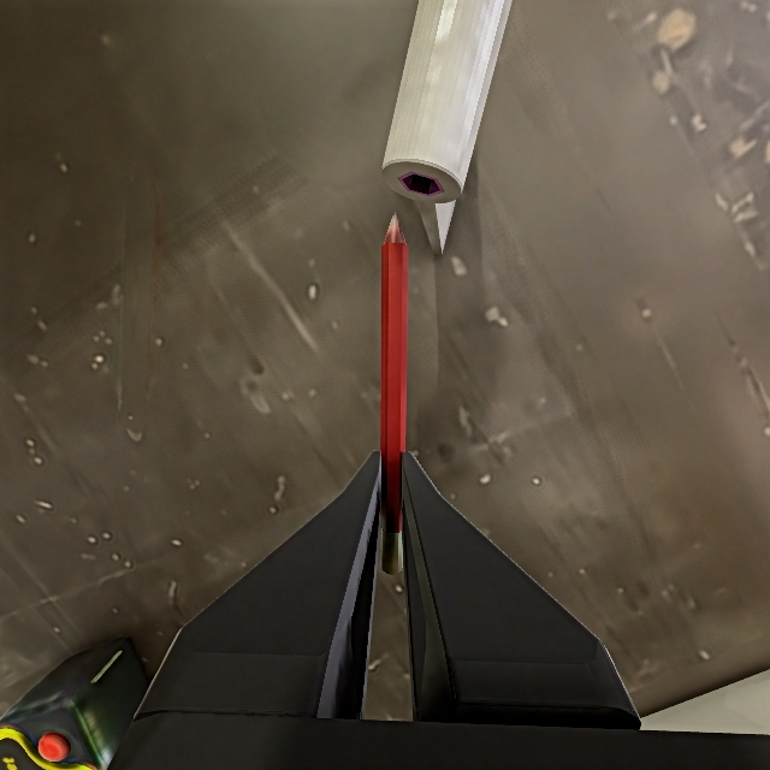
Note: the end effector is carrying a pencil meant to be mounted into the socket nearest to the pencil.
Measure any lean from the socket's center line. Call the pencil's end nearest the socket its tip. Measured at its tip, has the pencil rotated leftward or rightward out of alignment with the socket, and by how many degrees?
Leftward, 13°
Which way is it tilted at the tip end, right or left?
left
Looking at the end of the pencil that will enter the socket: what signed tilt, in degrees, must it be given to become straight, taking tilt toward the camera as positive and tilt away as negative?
2°
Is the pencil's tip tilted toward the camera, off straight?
No.
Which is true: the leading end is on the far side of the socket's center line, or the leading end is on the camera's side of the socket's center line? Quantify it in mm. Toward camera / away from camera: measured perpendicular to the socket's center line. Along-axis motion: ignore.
Far side, 16.2 mm
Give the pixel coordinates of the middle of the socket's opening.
[421, 184]
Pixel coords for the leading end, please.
[395, 212]
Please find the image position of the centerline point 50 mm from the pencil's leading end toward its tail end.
[393, 373]
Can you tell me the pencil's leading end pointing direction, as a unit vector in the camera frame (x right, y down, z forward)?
[0.01, -0.99, -0.13]
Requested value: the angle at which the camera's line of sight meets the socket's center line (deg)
67°
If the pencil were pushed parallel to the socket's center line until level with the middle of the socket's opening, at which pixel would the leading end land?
[397, 203]
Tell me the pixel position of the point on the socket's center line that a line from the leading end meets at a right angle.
[418, 195]
